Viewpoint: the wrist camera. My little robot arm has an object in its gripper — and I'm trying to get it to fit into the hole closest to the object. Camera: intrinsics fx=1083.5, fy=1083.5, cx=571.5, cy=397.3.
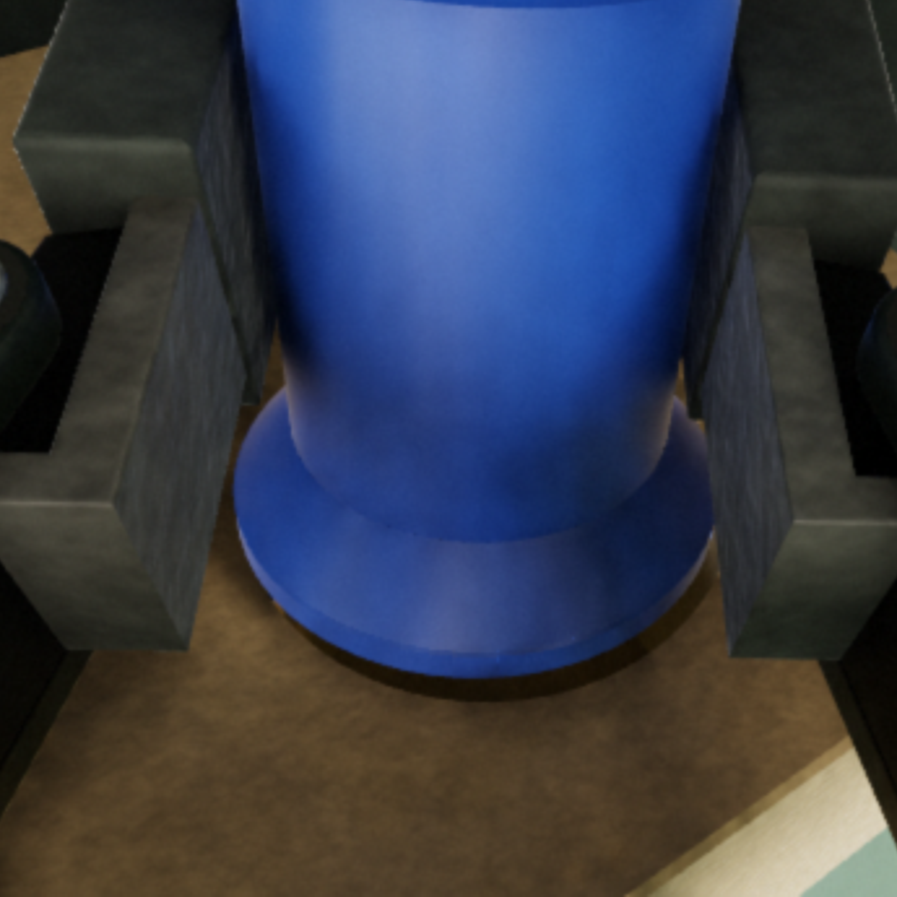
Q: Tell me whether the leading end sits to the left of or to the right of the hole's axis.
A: Left
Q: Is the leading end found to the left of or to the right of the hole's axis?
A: Left
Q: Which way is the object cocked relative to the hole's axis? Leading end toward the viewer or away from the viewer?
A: Toward
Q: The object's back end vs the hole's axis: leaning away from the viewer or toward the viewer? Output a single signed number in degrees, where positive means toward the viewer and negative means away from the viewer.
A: -9.1
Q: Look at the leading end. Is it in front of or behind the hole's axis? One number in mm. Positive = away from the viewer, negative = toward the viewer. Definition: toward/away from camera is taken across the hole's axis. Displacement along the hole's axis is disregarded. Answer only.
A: -3.4
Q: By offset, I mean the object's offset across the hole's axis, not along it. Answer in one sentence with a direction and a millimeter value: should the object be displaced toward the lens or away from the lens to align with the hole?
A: It should be displaced 3.4 mm away from the lens.
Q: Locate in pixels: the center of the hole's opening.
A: (492, 474)
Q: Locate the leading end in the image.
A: (480, 485)
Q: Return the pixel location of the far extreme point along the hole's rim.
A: (490, 305)
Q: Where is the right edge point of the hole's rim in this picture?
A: (732, 471)
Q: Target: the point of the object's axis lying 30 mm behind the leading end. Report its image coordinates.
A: (490, 60)
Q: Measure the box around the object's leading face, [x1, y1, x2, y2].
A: [237, 345, 712, 680]
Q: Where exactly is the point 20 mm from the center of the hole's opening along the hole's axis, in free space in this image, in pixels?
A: (492, 268)
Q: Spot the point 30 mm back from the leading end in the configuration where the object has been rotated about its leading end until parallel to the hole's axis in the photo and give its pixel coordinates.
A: (475, 107)
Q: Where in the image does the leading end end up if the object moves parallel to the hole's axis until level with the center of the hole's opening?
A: (481, 512)
